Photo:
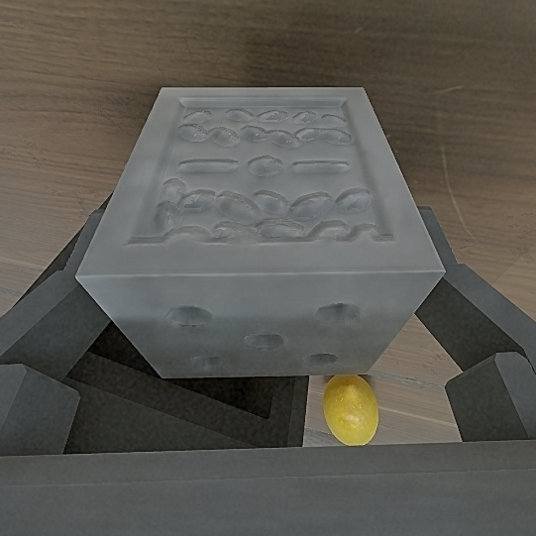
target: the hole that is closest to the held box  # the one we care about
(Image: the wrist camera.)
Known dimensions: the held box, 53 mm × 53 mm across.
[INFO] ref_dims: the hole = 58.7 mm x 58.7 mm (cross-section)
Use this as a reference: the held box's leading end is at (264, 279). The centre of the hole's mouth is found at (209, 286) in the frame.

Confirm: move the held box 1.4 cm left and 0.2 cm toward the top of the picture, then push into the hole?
No. Swing the held box's tail end 23° right, pivoting on its leading end. Roll it 14° clockwise, as seen from its tail end. Then make that move, and slide it straight in.
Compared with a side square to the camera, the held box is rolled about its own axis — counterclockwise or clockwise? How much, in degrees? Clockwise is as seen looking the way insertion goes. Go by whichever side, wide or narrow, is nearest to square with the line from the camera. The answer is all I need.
Clockwise, 1°
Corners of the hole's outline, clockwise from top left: (167, 192), (297, 251), (269, 420), (66, 343)
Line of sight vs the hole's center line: 28°
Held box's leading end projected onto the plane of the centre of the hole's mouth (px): (247, 299)
